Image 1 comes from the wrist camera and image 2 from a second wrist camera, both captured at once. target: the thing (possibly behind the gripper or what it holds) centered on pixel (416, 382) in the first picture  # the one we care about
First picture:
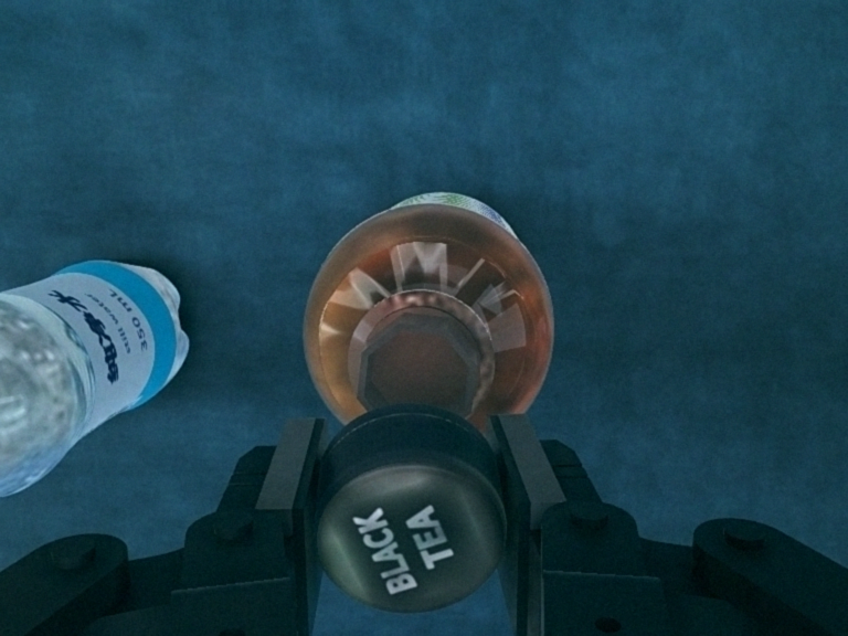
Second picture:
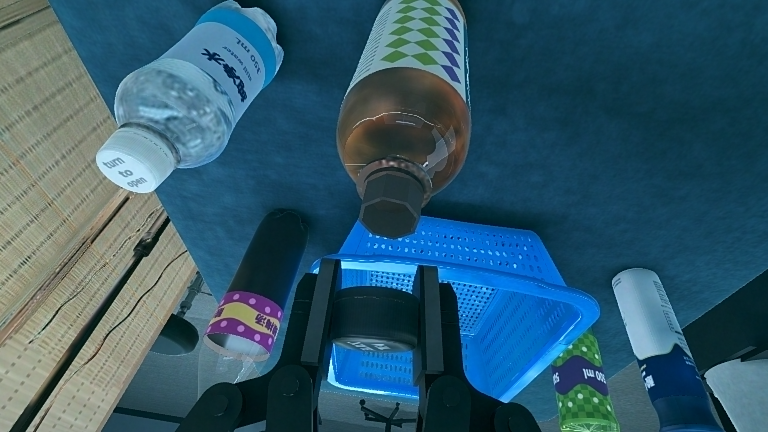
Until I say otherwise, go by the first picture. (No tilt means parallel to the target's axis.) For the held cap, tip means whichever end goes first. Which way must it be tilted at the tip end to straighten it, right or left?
right

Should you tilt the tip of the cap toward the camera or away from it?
away

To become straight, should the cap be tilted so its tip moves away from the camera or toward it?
It should be tilted so its tip moves away from the camera.

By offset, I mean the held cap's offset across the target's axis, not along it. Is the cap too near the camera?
No

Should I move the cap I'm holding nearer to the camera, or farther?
I should move it nearer.

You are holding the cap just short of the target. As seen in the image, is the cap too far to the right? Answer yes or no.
Yes
